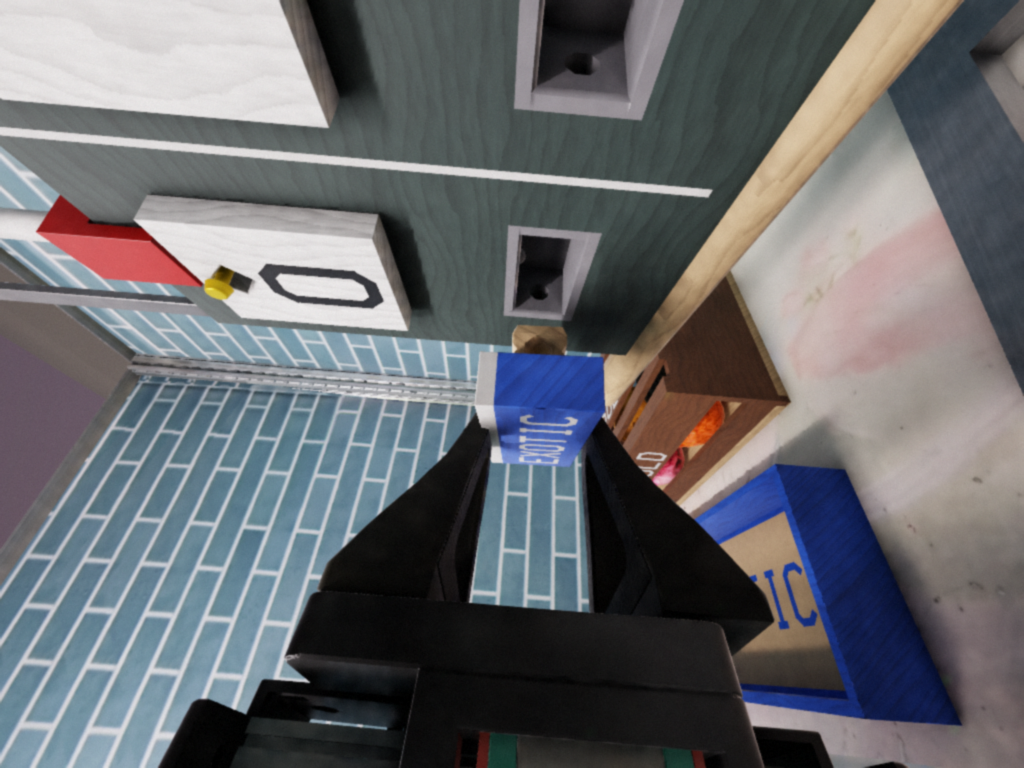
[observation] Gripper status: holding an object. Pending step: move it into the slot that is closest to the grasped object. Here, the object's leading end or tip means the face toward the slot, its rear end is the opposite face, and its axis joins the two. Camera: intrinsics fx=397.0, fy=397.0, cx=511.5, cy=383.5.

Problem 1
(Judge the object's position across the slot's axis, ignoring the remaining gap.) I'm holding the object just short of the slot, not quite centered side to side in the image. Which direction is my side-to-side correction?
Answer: Rightward.
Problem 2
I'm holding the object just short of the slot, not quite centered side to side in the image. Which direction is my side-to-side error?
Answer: Leftward.
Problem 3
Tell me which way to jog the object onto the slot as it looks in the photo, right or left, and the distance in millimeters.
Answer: Right, 2 millimeters
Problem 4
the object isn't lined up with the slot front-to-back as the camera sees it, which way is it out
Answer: back, away from the camera
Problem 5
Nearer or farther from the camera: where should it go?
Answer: nearer
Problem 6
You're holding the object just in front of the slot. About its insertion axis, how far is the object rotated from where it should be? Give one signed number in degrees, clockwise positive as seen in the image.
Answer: -3°
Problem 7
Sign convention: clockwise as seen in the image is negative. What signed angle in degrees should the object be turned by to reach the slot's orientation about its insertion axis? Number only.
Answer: -3
